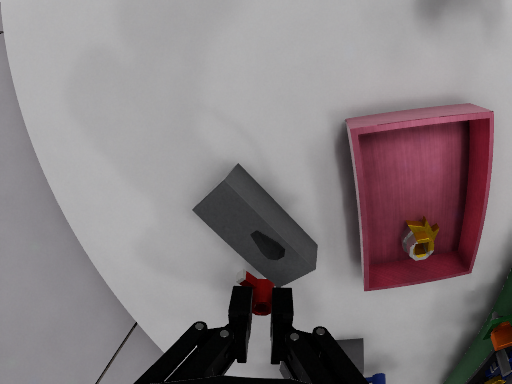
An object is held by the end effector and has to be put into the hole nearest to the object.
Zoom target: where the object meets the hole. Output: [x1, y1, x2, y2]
[210, 200, 320, 310]
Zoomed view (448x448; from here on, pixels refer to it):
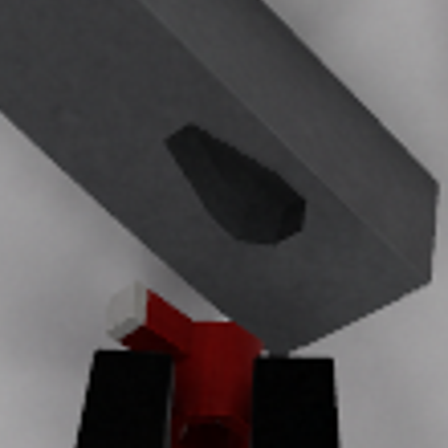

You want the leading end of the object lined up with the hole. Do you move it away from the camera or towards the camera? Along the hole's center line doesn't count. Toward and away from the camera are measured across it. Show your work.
Leading end at [186, 332], hole at [233, 186]
Gap along the axis ≈ 25.5 mm
Pushed straight in, it lands at [230, 203]
Its miss has a component of 17.5 px away from the camera
Scale that way ≈ 5.37 px/mm
Offset = 17.5 / 5.37 = 3.3 mm
Answer: Towards

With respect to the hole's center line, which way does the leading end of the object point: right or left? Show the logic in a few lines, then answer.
Leading end at [186, 332]
10 mm back along its center line: [181, 395]
If it were straight, that would be at [165, 393]
The difference has a component of 15.4 px right
At about 8.65 px/mm, that's 15.4 / 8.65 = 1.8 mm
Its rear end leans asin(1.8 / 10) = 10° that way, so its leading end points left
Answer: Left
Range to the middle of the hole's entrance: 14.7 cm
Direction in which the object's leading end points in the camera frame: [0.06, -0.47, 0.88]
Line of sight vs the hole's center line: 41°
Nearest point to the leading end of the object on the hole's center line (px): [190, 315]
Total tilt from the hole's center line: 10°
